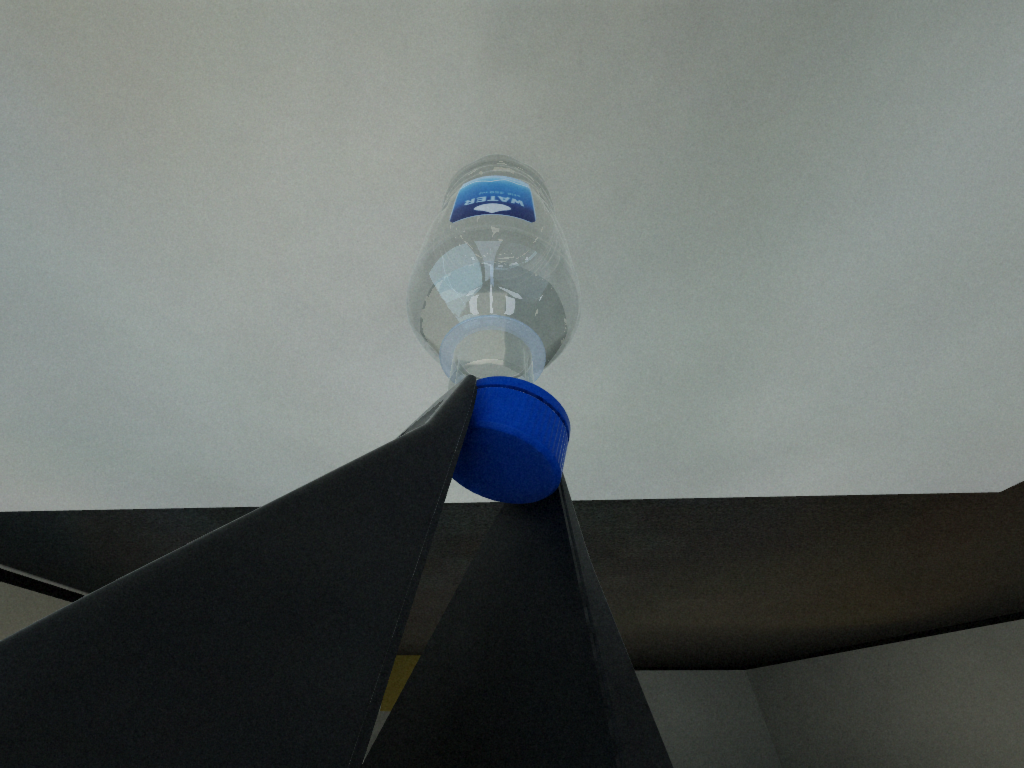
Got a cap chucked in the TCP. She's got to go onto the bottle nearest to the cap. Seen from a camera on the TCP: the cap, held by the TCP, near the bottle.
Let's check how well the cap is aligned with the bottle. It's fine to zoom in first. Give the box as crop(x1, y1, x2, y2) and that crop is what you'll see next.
crop(360, 280, 590, 510)
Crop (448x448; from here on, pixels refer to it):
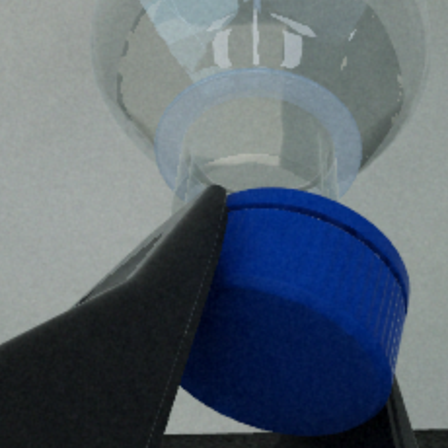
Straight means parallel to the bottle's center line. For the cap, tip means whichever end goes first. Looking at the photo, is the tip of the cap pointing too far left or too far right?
It's pointing too far right.
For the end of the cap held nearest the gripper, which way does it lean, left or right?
left
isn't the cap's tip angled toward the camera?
no
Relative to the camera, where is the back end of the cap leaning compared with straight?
Toward the camera
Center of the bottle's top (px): (256, 217)
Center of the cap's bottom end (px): (296, 274)
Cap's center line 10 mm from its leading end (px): (275, 334)
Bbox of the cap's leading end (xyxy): [188, 185, 410, 347]
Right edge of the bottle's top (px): (340, 218)
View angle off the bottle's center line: 47°
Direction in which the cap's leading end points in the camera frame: [0.25, -0.64, 0.73]
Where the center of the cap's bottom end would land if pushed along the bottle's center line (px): (295, 221)
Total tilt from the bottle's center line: 16°
